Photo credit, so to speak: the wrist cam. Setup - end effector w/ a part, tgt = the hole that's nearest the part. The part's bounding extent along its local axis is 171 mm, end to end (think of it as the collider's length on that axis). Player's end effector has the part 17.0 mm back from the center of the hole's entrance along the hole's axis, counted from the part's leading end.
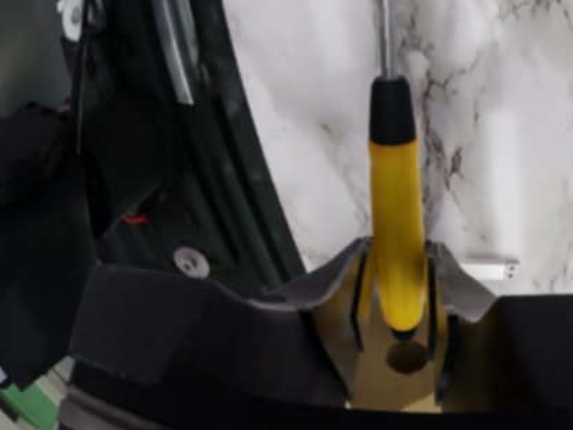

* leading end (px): [404, 335]
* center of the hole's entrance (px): [407, 356]
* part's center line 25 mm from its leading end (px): [402, 302]
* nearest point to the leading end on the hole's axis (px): [404, 335]
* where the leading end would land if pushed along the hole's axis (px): [406, 356]
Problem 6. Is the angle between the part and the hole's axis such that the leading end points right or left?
left
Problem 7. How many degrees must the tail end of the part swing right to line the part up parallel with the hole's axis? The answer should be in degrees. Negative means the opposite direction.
-2
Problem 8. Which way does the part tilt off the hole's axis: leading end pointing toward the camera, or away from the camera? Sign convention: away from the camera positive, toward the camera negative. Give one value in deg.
5
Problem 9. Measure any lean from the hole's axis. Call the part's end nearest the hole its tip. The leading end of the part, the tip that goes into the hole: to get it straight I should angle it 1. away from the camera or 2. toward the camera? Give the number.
2
